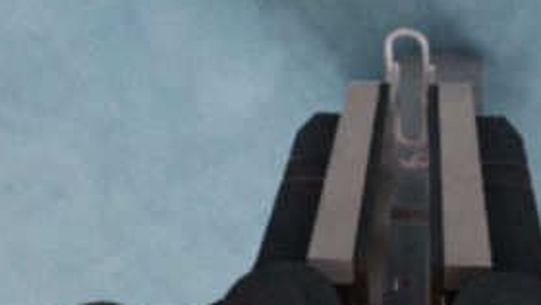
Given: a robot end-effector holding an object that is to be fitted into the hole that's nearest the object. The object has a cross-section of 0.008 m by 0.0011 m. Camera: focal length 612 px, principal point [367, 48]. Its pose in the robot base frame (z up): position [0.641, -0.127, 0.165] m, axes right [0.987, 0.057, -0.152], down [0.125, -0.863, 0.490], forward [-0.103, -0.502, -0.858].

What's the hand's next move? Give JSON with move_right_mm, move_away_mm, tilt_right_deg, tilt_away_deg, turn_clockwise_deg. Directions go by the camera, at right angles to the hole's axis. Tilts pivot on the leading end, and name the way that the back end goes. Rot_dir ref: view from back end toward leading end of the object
{"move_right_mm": -0.1, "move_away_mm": -0.7, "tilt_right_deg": -1, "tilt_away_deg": 2, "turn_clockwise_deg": -4}
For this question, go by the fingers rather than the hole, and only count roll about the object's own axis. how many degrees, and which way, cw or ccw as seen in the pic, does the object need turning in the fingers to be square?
8° ccw
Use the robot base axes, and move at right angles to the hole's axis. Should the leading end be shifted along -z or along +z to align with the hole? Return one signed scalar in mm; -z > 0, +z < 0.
-0.7
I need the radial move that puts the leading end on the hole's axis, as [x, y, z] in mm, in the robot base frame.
[0.0, 0.0, 0.7]
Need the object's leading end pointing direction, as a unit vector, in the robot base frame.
[0.11, -0.99, -0.03]
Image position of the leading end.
[411, 168]
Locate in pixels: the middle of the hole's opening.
[412, 214]
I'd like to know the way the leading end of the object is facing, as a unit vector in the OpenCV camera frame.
[0.05, 0.86, 0.51]
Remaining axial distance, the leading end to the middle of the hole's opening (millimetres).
10.5 mm
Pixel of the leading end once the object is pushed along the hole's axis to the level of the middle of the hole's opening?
[413, 212]
